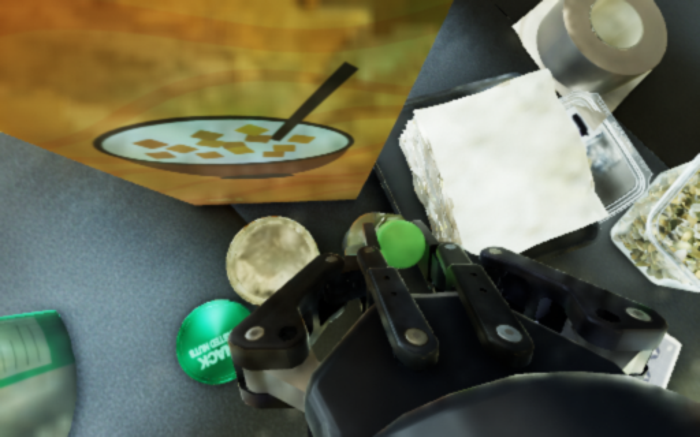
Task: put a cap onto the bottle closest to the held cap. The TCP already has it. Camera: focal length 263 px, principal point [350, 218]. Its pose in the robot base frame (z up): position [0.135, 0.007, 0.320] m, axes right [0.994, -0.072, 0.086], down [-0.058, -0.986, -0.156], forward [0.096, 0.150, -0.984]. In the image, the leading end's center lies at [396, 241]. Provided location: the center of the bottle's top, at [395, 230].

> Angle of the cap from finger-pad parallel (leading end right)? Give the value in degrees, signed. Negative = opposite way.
0
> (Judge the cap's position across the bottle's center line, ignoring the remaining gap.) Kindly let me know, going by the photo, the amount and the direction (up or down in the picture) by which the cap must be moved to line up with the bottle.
Up, 6.2 mm
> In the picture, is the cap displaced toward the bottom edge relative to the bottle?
Yes
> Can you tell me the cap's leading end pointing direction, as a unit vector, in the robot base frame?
[0.07, 0.19, -0.98]
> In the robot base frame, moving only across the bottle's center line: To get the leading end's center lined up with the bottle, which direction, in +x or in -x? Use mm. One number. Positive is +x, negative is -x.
0.9
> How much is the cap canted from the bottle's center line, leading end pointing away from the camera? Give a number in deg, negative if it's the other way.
7
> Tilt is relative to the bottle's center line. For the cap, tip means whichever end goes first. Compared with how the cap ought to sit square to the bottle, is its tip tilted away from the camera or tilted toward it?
Away from the camera
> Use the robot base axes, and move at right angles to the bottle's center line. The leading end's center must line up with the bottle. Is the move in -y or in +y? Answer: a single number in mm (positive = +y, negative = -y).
6.6
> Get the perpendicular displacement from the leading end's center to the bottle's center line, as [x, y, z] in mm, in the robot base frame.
[0.9, 6.6, 0.0]
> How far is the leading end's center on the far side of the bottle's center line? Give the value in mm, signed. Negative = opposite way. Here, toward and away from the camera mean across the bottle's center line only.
-2.6
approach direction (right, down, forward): [-0.09, 0.16, 0.98]
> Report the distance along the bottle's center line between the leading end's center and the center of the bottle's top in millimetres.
Unclear at this size: probably 0 to 12 mm. A closer look would help.
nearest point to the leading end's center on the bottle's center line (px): [396, 230]
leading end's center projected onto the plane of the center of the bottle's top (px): [394, 241]
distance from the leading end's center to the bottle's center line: 6.7 mm
